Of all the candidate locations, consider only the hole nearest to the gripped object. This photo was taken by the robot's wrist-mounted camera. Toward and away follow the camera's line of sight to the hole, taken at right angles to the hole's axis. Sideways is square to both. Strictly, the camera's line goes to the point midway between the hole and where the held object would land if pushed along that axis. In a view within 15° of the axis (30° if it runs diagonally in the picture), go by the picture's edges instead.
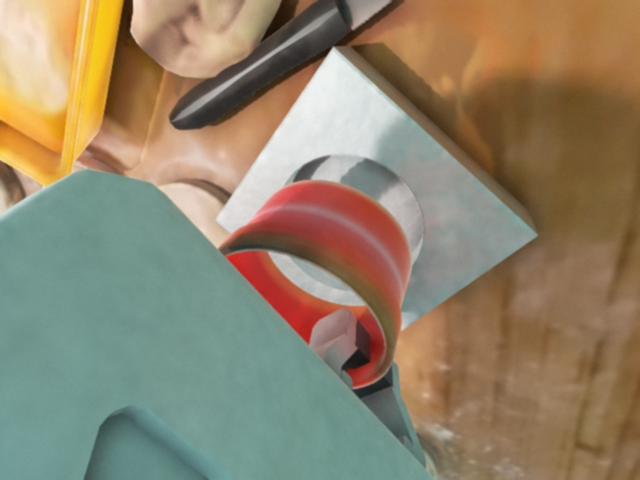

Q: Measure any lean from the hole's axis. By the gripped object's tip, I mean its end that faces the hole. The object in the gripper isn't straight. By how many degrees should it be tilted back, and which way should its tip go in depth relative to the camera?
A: 12°, tip away from the camera
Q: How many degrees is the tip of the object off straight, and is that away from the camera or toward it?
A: 12°, toward the camera
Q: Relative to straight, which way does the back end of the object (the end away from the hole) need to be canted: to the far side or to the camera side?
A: Camera side
